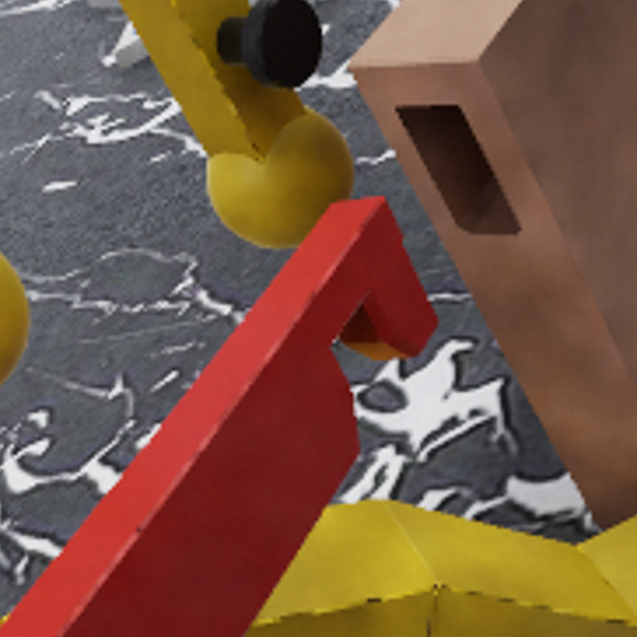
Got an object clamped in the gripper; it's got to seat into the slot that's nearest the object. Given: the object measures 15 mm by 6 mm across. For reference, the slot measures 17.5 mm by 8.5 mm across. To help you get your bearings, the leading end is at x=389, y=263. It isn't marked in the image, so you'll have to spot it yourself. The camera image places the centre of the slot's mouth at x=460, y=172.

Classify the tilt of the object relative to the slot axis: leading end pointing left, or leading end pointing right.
Left
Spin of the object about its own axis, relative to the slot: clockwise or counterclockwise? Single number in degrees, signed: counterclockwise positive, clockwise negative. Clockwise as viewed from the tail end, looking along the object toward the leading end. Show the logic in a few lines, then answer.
Across its leading end, its midline runs from x=357, y=197 to x=419, y=325
Matched to the slot, that would run from x=359, y=197 to x=417, y=325
So it's rolled about 2° counterclockwise
=> 2
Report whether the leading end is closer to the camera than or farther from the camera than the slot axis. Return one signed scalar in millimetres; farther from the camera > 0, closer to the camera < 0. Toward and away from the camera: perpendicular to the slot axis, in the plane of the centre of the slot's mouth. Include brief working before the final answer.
Leading end at x=389, y=263, slot at x=460, y=172
Gap along the axis ≈ 16.0 mm
Pushed straight in, it lands at x=470, y=153
Its miss has a component of 21.3 px closer to the camera
Scale that way ≈ 5.94 px/mm
Offset = 21.3 / 5.94 = 3.6 mm
=> -3.6
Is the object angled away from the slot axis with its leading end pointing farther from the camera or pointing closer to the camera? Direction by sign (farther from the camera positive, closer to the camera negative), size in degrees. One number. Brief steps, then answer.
If it were straight, the object would be seen about 58° from end-on
It's seen about 45° from end-on
Its tail end leans 58 - 45 = 13° closer to the camera, so its leading end points farther from the camera
=> 13
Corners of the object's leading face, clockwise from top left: x=331, y=201, x=385, y=193, x=446, y=323, x=393, y=327
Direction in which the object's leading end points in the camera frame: [0.44, -0.43, 0.79]
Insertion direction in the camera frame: [0.54, -0.56, 0.63]
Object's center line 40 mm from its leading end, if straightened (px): x=131, y=596
